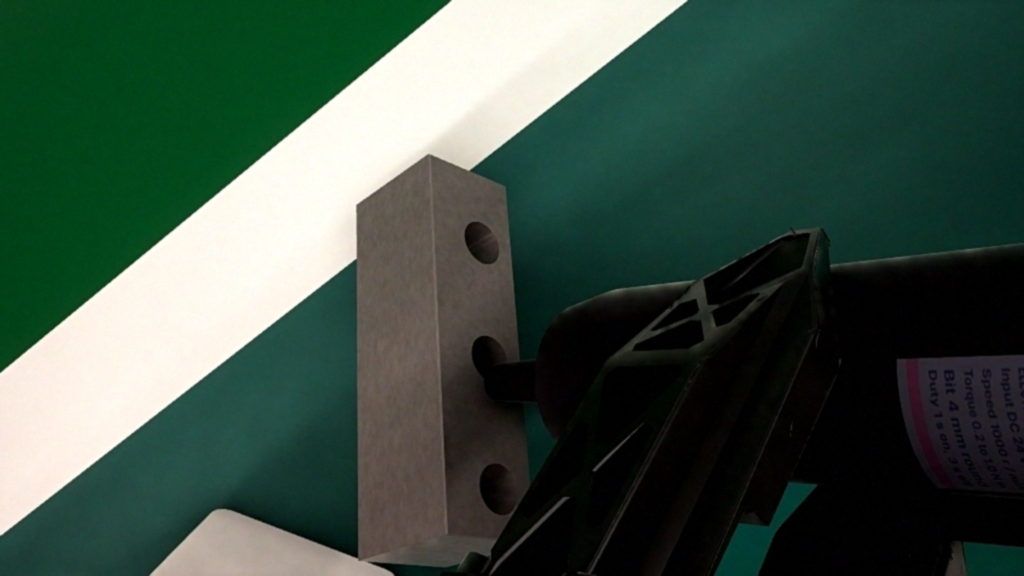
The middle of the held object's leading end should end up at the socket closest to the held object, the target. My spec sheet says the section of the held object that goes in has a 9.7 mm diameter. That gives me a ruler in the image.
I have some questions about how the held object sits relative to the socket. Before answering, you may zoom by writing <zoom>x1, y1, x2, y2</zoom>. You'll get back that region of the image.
<zoom>400, 270, 610, 480</zoom>
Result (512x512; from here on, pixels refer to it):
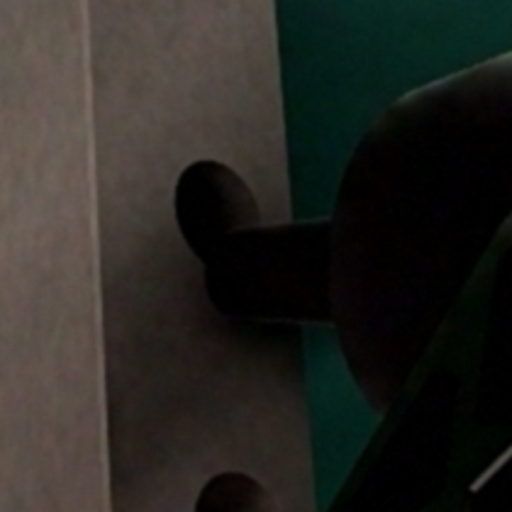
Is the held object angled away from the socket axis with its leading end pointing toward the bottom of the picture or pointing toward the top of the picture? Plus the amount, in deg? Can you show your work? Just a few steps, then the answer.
Leading end at [238, 273]
20 mm back along its center line: [400, 269]
If it were straight, that would be at [400, 202]
The difference has a component of 60.9 px toward the bottom of the picture
At about 12.17 px/mm, that's 60.9 / 12.17 = 5.0 mm
Its back end leans asin(5.0 / 20) = 14° that way, so its leading end points toward the top of the picture
Answer: 14° up
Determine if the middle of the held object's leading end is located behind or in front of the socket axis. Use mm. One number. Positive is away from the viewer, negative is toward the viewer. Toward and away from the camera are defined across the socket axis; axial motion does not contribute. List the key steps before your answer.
Leading end at [238, 273], socket at [219, 216]
Gap along the axis ≈ 1.4 mm
Pushed straight in, it lands at [227, 277]
Its miss has a component of 17.3 px toward the viewer
Scale that way ≈ 7.63 px/mm
Offset = 17.3 / 7.63 = 2.3 mm
Answer: -2.3
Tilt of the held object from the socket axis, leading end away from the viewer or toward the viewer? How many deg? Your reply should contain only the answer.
8° away
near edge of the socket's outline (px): [181, 233]
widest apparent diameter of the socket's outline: 120 px
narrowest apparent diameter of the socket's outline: 81 px
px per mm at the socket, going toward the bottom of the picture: 11.2
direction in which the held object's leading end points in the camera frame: [-0.68, 0.09, 0.73]
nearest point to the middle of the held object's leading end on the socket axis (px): [229, 211]
